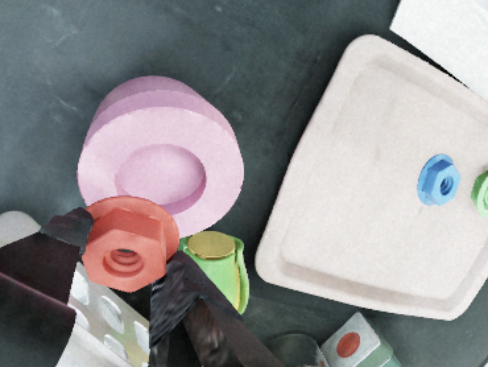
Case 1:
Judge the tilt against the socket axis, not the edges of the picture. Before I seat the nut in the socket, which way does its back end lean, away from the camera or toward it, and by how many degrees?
Toward the camera, by 3.9 degrees.
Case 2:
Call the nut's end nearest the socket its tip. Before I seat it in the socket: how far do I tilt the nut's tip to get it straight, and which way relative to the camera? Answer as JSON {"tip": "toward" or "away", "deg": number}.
{"tip": "toward", "deg": 3.9}
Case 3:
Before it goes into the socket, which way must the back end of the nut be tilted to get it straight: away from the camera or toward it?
The back end must be tilted 3.9° away from the camera.
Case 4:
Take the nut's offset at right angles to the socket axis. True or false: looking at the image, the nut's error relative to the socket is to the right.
False
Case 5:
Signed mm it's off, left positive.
11.2 mm
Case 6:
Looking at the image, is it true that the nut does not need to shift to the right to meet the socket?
No
